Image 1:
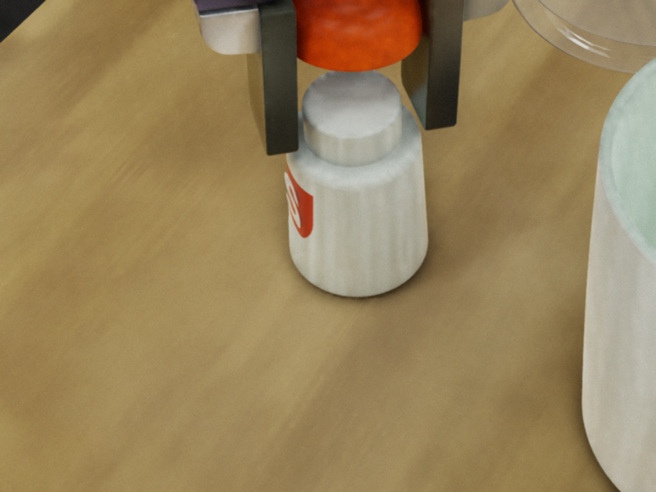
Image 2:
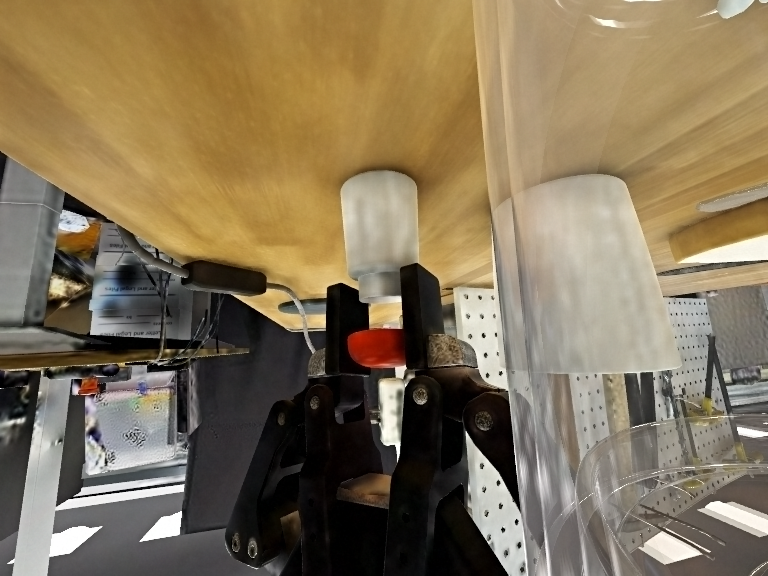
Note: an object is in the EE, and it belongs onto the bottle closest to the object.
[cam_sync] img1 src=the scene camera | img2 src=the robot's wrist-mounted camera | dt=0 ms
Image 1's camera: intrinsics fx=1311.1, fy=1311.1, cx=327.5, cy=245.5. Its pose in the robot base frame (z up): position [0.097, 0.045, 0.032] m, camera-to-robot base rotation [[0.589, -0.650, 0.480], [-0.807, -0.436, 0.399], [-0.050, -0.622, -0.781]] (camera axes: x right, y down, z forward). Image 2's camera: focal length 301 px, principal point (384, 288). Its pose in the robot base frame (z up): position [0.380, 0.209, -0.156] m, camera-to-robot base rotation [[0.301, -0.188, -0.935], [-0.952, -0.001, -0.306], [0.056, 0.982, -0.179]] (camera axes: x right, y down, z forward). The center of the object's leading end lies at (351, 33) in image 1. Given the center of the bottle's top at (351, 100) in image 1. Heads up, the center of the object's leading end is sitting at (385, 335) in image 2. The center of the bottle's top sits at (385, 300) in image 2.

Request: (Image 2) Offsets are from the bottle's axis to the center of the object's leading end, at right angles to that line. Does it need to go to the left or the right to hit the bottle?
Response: right

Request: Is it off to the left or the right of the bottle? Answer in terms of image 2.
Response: left

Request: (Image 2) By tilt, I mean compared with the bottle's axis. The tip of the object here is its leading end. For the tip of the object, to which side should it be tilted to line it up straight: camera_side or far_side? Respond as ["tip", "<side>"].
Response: ["tip", "camera_side"]

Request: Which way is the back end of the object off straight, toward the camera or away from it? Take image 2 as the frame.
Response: Toward the camera, by 10°.

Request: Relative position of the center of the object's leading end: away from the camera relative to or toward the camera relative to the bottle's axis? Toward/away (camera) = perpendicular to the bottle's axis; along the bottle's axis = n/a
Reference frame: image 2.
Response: Toward

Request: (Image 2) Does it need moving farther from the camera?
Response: Yes.
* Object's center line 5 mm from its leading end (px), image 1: (351, 13)
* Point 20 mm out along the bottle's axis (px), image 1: (347, 31)
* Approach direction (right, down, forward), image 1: [0.05, 0.62, 0.78]
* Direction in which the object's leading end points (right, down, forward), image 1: [0.01, 0.74, 0.67]
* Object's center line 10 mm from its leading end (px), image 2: (385, 361)
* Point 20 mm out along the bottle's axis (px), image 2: (387, 348)
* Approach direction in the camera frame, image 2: [-0.06, -0.98, 0.18]
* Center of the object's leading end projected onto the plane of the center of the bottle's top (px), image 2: (382, 298)
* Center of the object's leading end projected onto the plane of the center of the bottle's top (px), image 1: (354, 84)
